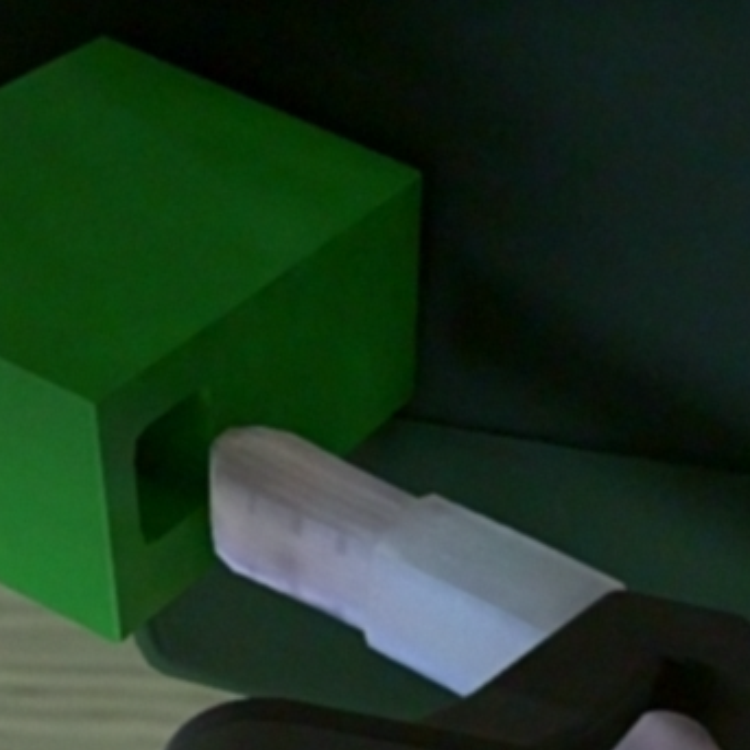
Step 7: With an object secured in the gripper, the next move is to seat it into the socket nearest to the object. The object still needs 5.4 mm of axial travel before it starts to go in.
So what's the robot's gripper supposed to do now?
Swing the object's back end 2° towards the camera, pivoting on its leading end. Move the object 1 mm down in the image. Then guide it straight in.
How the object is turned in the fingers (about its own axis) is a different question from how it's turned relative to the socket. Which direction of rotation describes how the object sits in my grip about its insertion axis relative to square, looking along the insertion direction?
Counterclockwise
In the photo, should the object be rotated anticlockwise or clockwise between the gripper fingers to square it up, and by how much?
It should be rotated 14° clockwise between the fingers.
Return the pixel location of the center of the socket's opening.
[176, 466]
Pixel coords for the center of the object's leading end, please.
[222, 482]
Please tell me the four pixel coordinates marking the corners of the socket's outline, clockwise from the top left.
[131, 437], [211, 378], [217, 492], [142, 553]
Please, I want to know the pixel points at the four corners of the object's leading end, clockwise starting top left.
[198, 451], [244, 414], [245, 511], [201, 549]
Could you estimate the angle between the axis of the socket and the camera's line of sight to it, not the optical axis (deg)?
59°
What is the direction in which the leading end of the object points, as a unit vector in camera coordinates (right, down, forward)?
[-0.89, -0.42, 0.19]
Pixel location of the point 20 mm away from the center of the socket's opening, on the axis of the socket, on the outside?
[339, 545]
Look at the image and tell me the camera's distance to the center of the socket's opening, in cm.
19.7 cm
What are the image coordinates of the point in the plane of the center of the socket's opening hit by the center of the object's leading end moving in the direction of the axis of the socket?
[179, 461]
